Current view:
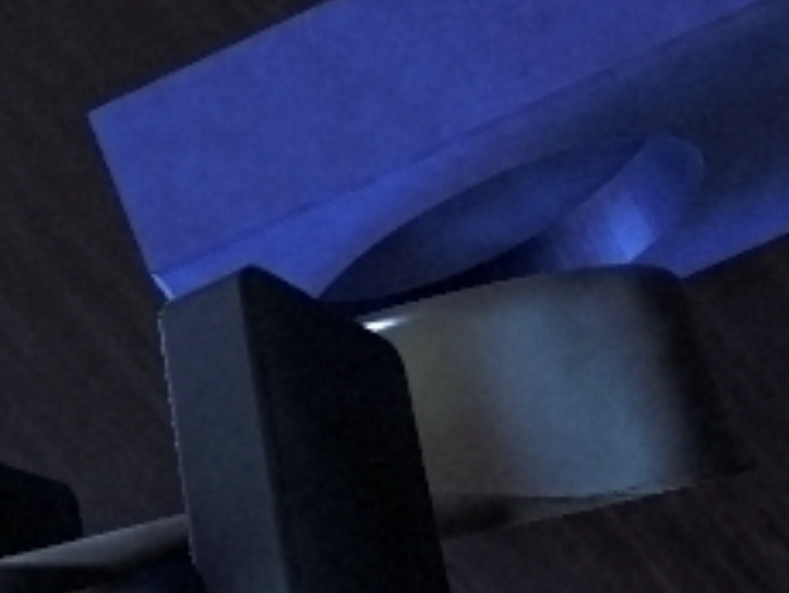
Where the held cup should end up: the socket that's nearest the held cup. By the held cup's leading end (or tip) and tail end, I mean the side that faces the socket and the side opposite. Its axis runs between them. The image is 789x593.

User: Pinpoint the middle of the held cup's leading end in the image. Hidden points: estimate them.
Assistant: (450, 324)
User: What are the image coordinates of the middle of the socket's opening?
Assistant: (499, 265)
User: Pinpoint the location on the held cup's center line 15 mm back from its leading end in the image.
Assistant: (478, 446)
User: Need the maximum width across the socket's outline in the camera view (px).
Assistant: 446
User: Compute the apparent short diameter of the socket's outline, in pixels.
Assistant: 146
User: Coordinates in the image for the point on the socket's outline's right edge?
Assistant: (704, 167)
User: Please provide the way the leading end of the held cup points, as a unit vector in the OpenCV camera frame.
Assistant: [-0.21, -0.98, 0.07]
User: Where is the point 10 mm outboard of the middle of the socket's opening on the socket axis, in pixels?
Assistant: (530, 332)
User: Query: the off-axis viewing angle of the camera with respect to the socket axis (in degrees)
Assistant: 70
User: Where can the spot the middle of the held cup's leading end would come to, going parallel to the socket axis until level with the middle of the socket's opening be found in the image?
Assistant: (420, 257)
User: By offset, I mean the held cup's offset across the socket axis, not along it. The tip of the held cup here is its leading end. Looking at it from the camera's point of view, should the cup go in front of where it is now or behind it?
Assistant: behind
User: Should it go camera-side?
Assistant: No.
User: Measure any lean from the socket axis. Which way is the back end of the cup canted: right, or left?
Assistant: It's canted left.
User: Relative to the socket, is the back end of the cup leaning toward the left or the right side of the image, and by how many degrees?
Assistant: Toward the left side, 12 degrees
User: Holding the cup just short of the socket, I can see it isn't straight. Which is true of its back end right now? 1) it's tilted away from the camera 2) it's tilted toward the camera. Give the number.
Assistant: 1
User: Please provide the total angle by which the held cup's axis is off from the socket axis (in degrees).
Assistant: 16
